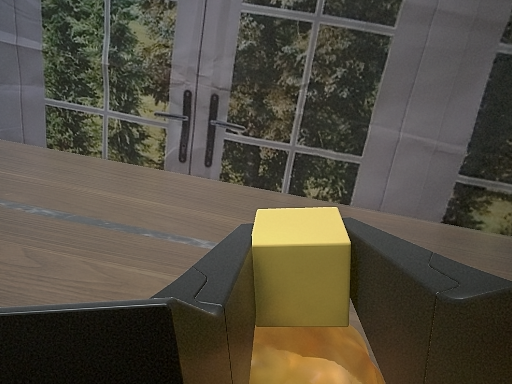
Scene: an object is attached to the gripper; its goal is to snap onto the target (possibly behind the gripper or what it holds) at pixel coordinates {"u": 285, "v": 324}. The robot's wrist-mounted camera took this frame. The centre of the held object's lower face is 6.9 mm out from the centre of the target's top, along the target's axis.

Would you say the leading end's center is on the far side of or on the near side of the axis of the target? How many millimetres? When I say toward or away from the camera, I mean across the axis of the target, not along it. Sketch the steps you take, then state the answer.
Leading end at (300, 300), target at (285, 324)
Gap along the axis ≈ 6.9 mm
Pushed straight on, it lands at (295, 320)
Its miss has a component of 5.9 px to the far side
Scale that way ≈ 1.99 px/mm
Offset = 5.9 / 1.99 = 3.0 mm
So: 3.0 mm to the far side

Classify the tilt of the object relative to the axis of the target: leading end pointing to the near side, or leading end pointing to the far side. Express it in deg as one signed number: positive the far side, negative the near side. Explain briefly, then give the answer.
If it were straight, the object would be seen about 59° from end-on
It's seen about 55° from end-on
Its upper end leans 59 - 55 = 4° to the near side, so its leading end points to the far side
So: 4

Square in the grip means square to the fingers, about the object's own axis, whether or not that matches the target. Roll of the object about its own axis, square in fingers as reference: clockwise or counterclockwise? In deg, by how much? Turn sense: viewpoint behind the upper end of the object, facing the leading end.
5° clockwise

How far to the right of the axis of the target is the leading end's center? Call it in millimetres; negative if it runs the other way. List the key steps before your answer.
Leading end at (300, 300), target at (285, 324)
Gap along the axis ≈ 6.9 mm
Pushed straight on, it lands at (295, 320)
Its miss has a component of 8.9 px right
Scale that way ≈ 3.43 px/mm
Offset = 8.9 / 3.43 = 2.6 mm
So: 2.6

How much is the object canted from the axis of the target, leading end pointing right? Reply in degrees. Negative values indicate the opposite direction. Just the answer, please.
12

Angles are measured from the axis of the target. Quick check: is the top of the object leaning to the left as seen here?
Yes.
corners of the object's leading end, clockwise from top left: (261, 278), (337, 277), (349, 328), (255, 328)
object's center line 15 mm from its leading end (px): (298, 254)
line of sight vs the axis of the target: 55°
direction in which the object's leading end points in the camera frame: [0.06, 0.95, 0.31]
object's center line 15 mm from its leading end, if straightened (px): (310, 254)
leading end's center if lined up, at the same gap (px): (290, 303)
